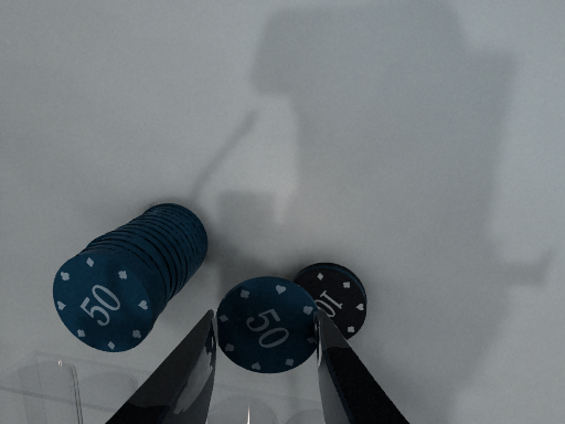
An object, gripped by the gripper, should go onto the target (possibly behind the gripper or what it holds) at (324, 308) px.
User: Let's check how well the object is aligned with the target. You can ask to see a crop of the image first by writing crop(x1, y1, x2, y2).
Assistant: crop(100, 114, 410, 424)
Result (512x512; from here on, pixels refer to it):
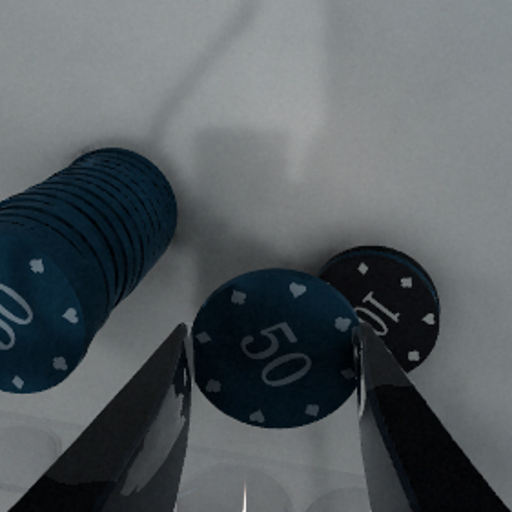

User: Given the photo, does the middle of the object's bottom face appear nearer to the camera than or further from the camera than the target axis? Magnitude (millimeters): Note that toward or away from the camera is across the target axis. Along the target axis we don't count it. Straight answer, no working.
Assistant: Nearer, 7.9 mm

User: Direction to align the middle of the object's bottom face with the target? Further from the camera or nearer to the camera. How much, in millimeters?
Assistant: Further, 7.9 mm

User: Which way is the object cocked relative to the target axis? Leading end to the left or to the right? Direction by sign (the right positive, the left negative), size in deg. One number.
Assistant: -8

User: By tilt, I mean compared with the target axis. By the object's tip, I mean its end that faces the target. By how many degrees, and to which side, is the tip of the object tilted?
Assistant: 8° to the left

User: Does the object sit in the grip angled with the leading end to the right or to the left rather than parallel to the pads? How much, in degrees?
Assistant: Unclear from this view: somewhere between 7° left and 25° right. I'd look again from closer, or from another side.

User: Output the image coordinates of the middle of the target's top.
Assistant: [369, 321]

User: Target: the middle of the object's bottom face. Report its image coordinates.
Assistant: [277, 347]

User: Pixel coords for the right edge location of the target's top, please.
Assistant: [439, 335]

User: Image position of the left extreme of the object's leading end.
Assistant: [190, 337]

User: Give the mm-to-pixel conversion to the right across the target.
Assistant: 3.6

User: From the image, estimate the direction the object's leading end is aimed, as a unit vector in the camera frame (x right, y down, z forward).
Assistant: [0.01, -0.25, 0.97]

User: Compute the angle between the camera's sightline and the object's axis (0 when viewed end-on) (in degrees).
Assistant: 36°

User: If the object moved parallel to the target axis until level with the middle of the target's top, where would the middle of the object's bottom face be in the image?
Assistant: [298, 282]
